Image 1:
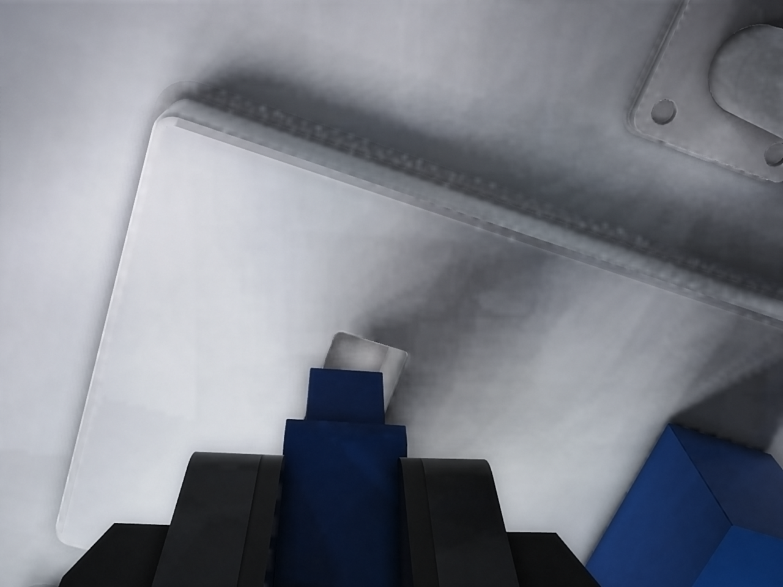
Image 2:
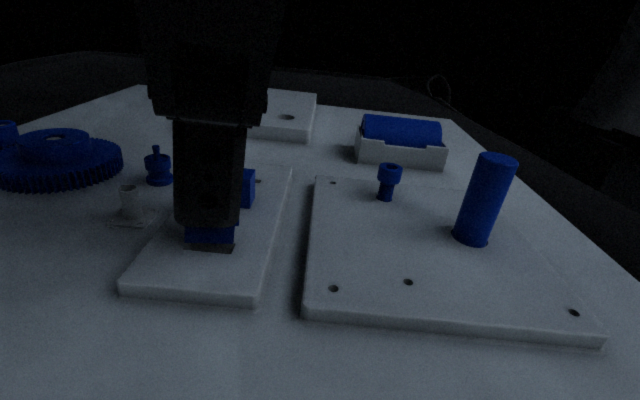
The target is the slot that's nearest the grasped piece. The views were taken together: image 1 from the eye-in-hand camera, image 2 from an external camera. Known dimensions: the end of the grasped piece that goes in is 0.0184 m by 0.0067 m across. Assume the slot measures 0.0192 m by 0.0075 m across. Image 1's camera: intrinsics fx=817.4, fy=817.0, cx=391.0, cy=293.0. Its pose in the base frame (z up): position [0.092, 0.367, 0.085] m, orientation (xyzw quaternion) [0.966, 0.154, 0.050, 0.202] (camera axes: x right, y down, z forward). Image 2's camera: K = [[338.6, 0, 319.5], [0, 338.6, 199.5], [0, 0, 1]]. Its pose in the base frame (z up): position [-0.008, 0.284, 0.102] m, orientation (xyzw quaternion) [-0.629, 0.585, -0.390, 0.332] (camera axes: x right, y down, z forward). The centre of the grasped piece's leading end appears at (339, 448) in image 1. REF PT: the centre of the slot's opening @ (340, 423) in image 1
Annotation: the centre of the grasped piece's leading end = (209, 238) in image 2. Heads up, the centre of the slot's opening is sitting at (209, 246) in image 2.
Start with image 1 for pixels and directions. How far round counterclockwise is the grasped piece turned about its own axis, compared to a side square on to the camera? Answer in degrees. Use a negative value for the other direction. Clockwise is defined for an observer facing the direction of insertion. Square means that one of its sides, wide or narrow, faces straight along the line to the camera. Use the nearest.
-2.7
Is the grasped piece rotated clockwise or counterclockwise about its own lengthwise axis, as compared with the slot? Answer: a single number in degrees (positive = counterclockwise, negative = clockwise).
12.9
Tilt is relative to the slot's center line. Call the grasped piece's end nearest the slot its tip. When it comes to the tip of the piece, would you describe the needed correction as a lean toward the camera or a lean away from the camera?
Away
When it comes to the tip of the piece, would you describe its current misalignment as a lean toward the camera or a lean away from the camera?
Toward
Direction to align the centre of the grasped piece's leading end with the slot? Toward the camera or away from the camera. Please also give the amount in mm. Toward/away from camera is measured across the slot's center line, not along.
0 mm
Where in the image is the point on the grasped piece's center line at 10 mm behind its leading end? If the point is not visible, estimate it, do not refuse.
(337, 523)
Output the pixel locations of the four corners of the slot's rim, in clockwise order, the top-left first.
(332, 332), (406, 353), (347, 504), (280, 488)
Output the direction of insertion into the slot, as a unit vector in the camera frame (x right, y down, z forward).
[-0.03, -0.41, 0.91]
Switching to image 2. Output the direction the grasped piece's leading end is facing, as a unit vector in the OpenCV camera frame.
[-0.18, 0.88, 0.44]
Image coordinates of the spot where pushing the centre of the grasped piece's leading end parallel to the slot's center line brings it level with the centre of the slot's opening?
(210, 246)
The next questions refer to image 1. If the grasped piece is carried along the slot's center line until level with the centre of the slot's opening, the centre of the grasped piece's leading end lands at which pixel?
(340, 425)
